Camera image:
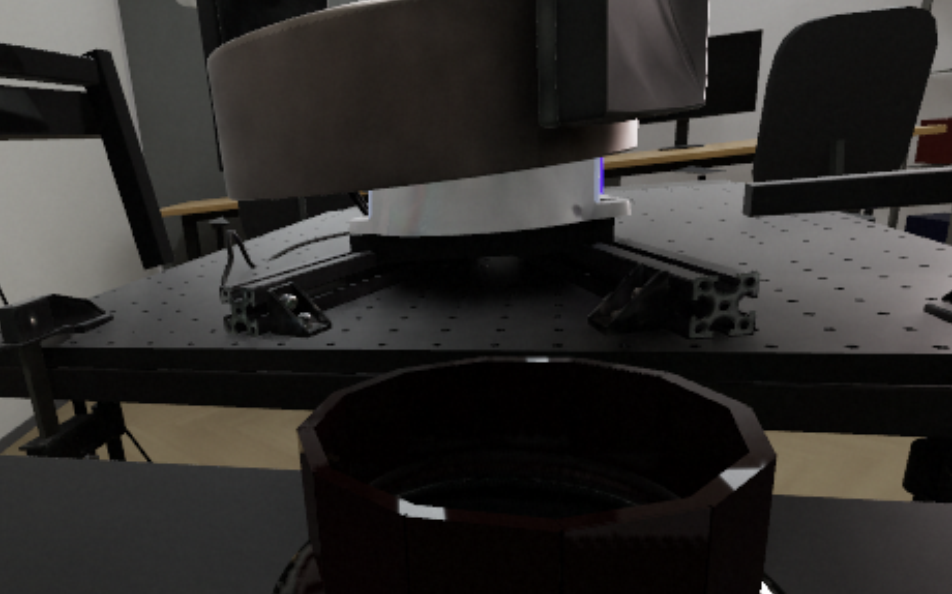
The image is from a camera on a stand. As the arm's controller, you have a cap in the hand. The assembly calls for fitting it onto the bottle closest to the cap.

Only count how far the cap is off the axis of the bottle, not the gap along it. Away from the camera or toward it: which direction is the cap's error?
Away from the camera.

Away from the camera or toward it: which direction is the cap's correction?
Toward the camera.

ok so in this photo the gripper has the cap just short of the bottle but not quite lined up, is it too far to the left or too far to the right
too far to the left

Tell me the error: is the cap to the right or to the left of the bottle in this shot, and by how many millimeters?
To the left, 10 millimeters

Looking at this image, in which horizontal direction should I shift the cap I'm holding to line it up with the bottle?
To the right.
